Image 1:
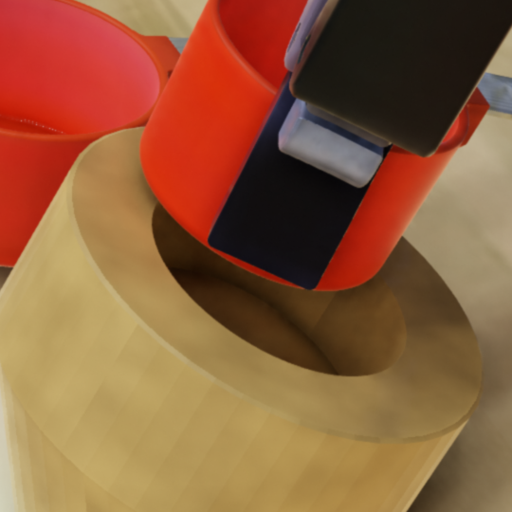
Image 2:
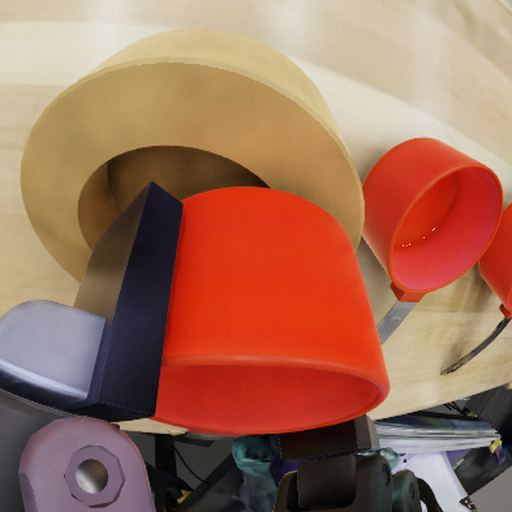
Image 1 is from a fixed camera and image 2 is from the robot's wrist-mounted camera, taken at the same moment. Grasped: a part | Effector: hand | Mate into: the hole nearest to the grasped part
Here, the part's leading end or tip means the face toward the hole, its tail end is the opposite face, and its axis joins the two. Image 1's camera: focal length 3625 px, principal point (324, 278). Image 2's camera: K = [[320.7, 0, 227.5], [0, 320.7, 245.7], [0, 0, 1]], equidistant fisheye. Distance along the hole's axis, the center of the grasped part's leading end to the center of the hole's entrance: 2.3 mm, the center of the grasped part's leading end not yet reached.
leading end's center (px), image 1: (256, 209)
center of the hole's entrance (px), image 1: (280, 277)
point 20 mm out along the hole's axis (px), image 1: (331, 195)
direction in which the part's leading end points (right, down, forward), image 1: [-0.45, 0.76, 0.47]
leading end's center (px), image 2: (246, 265)
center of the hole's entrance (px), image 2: (180, 241)
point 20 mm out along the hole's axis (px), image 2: (163, 313)
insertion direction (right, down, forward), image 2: [0.08, -0.74, 0.67]
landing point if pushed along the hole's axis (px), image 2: (246, 258)
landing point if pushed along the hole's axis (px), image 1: (250, 218)
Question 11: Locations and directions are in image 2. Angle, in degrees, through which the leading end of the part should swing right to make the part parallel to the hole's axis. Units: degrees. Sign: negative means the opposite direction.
+1
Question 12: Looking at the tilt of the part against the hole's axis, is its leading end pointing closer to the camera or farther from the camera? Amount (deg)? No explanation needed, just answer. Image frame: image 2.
0°
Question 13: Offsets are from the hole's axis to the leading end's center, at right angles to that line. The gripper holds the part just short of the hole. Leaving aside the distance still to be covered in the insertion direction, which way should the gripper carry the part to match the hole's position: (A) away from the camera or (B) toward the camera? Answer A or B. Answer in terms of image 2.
B
